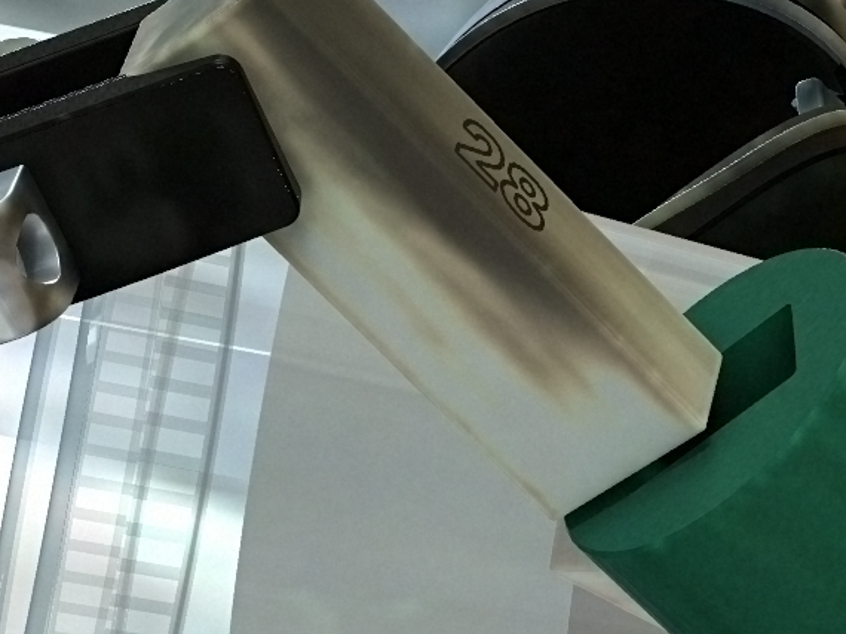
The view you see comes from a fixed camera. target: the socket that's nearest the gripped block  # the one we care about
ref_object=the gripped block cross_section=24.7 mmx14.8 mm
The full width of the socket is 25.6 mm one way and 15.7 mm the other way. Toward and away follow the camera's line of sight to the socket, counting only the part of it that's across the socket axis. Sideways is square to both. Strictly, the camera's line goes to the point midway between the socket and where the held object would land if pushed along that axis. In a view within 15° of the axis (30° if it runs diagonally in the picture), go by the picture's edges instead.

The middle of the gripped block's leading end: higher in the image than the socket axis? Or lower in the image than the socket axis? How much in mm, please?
9.4 mm lower
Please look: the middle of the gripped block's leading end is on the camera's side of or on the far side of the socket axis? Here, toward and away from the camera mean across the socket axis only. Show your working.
Leading end at (639, 440), socket at (710, 398)
Gap along the axis ≈ 1.8 mm
Pushed straight in, it lands at (649, 450)
Its miss has a component of 7.2 px away from the camera
Scale that way ≈ 3.63 px/mm
Offset = 7.2 / 3.63 = 2.0 mm
Answer: far side
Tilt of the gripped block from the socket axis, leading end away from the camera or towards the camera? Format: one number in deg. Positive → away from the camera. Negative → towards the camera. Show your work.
Leading end at (639, 440)
50 mm back along its center line: (351, 152)
If it were straight, that would be at (350, 163)
The difference has a component of 8.1 px away from the camera
At about 3.11 px/mm, that's 8.1 / 3.11 = 2.6 mm
Its back end leans asin(2.6 / 50) = 3° that way, so its leading end points towards the camera
Answer: -3
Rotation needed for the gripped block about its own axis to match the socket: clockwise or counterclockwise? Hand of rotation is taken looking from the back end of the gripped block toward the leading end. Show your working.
Across its leading end, its midline runs from (562, 488) to (717, 392)
Matched to the socket, that would run from (560, 498) to (718, 381)
So it's rolled about 11° clockwise
Answer: counterclockwise
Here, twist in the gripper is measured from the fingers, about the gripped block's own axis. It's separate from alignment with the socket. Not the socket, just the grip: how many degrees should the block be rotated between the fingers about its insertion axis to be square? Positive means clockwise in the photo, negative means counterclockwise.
-12°
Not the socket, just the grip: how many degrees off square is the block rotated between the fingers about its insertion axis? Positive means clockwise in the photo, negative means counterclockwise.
12°
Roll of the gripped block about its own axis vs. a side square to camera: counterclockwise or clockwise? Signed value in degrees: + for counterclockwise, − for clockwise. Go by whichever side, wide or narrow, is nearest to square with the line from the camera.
-32
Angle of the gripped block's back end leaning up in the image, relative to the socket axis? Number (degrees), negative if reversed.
1
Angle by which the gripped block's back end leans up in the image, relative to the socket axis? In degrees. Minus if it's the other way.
1
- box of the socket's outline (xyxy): [626, 301, 797, 495]
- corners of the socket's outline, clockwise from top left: (626, 423), (791, 301), (797, 372), (628, 495)
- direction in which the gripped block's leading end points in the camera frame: [0.67, 0.66, 0.36]
